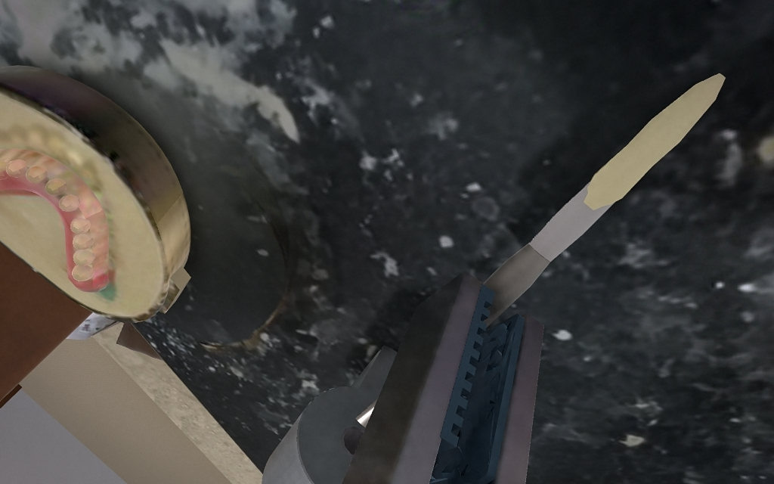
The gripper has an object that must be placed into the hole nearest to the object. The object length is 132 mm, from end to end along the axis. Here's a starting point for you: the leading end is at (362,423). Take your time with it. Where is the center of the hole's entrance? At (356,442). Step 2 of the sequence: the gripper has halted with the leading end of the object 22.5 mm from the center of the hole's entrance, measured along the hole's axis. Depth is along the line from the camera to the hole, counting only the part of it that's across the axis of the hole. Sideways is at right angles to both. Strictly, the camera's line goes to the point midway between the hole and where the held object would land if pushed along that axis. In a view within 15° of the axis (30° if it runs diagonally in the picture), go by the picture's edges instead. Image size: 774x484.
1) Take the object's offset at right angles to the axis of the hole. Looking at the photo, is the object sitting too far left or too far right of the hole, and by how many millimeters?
Too far left, 3.0 mm
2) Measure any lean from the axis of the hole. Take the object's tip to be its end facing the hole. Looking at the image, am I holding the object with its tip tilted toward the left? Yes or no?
Yes
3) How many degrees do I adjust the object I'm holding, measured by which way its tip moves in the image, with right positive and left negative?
2°
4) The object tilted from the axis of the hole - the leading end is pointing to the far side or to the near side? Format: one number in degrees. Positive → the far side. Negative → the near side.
-12
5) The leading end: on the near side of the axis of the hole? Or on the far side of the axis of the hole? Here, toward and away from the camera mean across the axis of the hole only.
Near side
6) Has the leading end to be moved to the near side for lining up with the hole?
No
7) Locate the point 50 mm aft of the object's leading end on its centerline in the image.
(462,326)
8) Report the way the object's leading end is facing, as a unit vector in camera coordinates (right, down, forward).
[-0.57, 0.70, 0.43]
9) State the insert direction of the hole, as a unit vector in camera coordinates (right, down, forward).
[-0.44, 0.67, 0.60]
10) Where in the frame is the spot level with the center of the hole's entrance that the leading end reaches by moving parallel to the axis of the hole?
(336,452)
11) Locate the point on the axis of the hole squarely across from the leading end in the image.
(383,414)
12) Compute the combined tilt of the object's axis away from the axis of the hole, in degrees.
13°
